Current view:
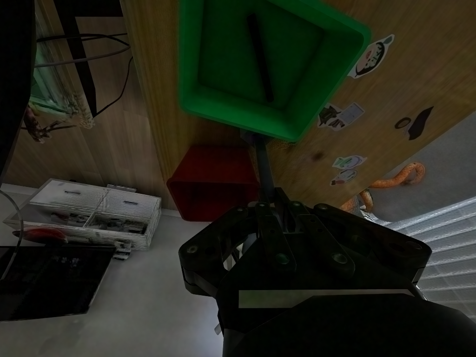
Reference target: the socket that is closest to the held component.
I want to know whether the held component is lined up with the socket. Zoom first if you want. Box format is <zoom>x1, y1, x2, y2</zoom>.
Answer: <zoom>220, 100, 320, 200</zoom>
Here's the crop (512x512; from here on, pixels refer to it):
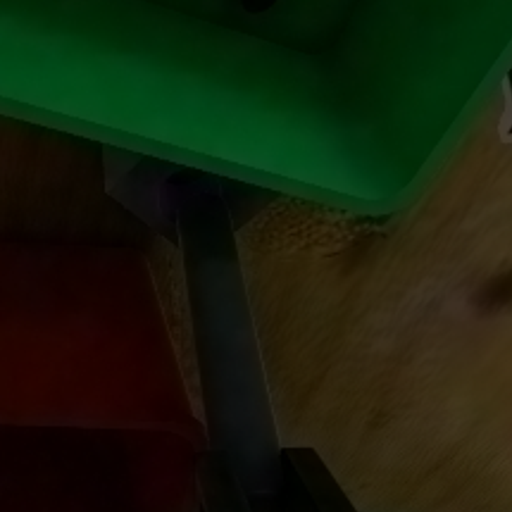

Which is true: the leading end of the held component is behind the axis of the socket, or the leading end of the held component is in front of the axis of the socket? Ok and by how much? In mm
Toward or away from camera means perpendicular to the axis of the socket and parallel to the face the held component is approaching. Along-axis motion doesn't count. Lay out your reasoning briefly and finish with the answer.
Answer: Leading end at (201, 212), socket at (189, 197)
Gap along the axis ≈ 2.6 mm
Pushed straight in, it lands at (200, 207)
Its miss has a component of 11.7 px away from the viewer
Scale that way ≈ 2.8 px/mm
Offset = 11.7 / 2.8 = 4.2 mm
Final answer: 4.2 mm behind

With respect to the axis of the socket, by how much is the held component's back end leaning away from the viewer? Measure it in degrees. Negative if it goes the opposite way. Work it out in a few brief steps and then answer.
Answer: Leading end at (201, 212)
50 mm back along its center line: (223, 330)
If it were straight, that would be at (224, 326)
The difference has a component of 3.9 px away from the viewer
At about 2.78 px/mm, that's 3.9 / 2.78 = 1.4 mm
Its back end leans asin(1.4 / 50) = 2° that way, so its leading end points toward the viewer
Final answer: 2

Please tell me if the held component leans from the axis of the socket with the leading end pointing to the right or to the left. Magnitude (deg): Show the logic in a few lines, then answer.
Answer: Leading end at (201, 212)
50 mm back along its center line: (223, 330)
If it were straight, that would be at (224, 326)
The difference has a component of 2.1 px to the left
At about 3.95 px/mm, that's 2.1 / 3.95 = 0.5 mm
Its back end leans asin(0.5 / 50) = 1° that way, so its leading end points to the right
Final answer: 1° right
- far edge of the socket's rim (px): (194, 224)
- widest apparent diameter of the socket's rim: 67 px
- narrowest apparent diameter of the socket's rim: 55 px
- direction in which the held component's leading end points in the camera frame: [-0.02, -0.77, 0.64]
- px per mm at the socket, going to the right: 3.4
